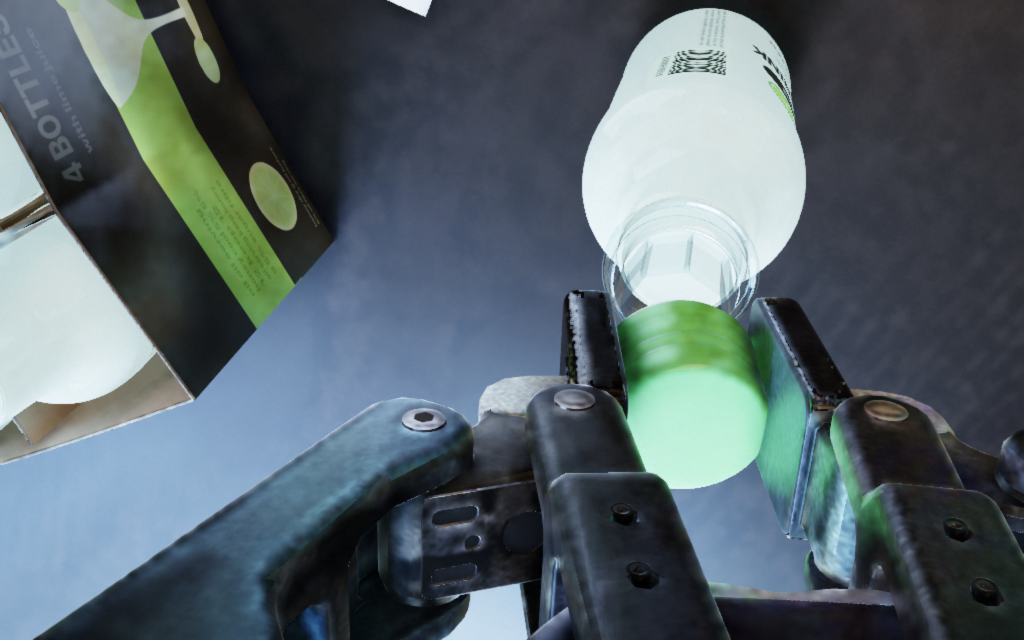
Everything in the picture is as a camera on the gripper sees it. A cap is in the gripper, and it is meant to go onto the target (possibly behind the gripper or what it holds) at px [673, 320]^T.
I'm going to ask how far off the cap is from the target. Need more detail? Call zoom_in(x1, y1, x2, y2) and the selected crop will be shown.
zoom_in(580, 230, 860, 510)
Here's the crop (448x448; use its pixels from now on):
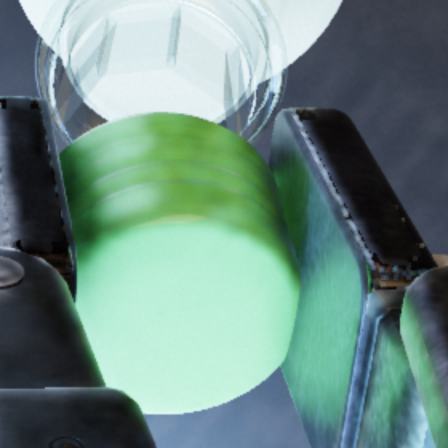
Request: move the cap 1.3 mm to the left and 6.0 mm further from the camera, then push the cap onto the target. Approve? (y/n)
No. That move goes the wrong way. Tilt the cap's tail end 10 deg to the left and 7 deg nearer to the camera, pivoting on its leading end. Shift the cap 1.3 mm to the left and 6.0 mm nearer to the camera. Then guide it straight on.
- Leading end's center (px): (152, 211)
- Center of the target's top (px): (148, 144)
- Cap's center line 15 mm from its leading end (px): (169, 303)
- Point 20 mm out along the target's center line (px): (135, 237)
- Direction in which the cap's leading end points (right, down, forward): [0.02, -0.55, 0.83]
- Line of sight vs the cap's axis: 36 deg
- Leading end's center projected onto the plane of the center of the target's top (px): (154, 197)
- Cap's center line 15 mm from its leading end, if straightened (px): (143, 285)
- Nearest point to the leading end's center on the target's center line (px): (146, 157)
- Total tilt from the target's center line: 12 deg
